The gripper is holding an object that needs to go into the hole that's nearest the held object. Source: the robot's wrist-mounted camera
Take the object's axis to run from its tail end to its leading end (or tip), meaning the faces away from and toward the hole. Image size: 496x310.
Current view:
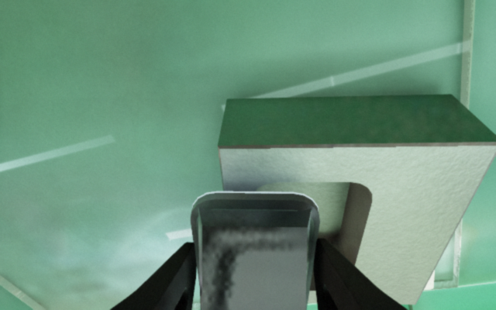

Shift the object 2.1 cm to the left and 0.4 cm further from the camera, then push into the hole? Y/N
No. That move goes the wrong way. Tilt the object's tail end 5° further from the camera, pivoting on its leading end. Move the object 2.1 cm to the right and 0.4 cm further from the camera. Then guide it straight in.
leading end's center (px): (254, 259)
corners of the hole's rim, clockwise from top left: (249, 182), (377, 181), (347, 291), (255, 290)
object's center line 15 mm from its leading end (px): (254, 293)
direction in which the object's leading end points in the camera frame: [0.03, -0.52, 0.85]
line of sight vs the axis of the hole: 53°
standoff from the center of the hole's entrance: 1.0 cm
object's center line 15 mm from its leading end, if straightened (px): (253, 296)
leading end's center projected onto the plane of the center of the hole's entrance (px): (255, 240)
